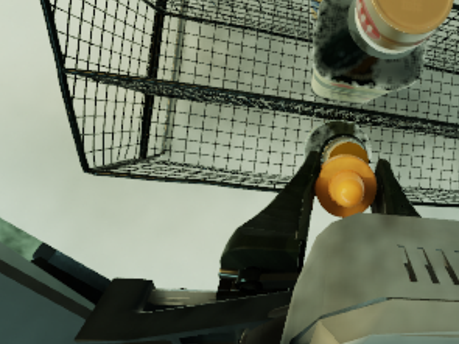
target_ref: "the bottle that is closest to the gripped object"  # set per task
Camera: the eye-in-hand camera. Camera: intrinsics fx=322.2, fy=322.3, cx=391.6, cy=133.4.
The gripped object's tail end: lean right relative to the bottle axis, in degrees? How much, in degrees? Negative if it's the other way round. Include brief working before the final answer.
Leading end at (344, 183)
30 mm back along its center line: (348, 190)
If it were straight, that would be at (352, 195)
The difference has a component of 3.8 px left
At about 2.2 px/mm, that's 3.8 / 2.2 = 1.7 mm
Its tail end leans asin(1.7 / 30) = 3° that way, so its leading end points right
Answer: -3
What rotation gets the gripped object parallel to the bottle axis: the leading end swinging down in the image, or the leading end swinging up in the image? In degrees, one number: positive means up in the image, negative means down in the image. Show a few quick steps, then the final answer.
Leading end at (344, 183)
30 mm back along its center line: (348, 190)
If it were straight, that would be at (352, 195)
The difference has a component of 4.7 px up in the image
At about 2.19 px/mm, that's 4.7 / 2.19 = 2.1 mm
Its tail end leans asin(2.1 / 30) = 4° that way, so its leading end points down in the image
Answer: 4
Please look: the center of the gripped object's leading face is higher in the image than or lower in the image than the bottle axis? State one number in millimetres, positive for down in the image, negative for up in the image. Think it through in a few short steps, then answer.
Leading end at (344, 183), bottle at (348, 162)
Gap along the axis ≈ 24.6 mm
Pushed straight on, it lands at (340, 176)
Its miss has a component of 13.7 px down in the image
Scale that way ≈ 1.61 px/mm
Offset = 13.7 / 1.61 = 8.5 mm
Answer: 8.5
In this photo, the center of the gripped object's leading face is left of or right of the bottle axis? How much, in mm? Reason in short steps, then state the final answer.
Leading end at (344, 183), bottle at (348, 162)
Gap along the axis ≈ 24.6 mm
Pushed straight on, it lands at (340, 176)
Its miss has a component of 8.5 px left
Scale that way ≈ 1.62 px/mm
Offset = 8.5 / 1.62 = 5.2 mm
Answer: left, 5.2 mm
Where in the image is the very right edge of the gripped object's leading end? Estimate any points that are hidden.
(373, 182)
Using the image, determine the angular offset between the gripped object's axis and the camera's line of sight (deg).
7 deg
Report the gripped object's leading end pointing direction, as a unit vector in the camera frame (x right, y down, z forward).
[-0.20, 0.05, 0.98]
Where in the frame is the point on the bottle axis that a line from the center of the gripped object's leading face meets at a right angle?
(354, 167)
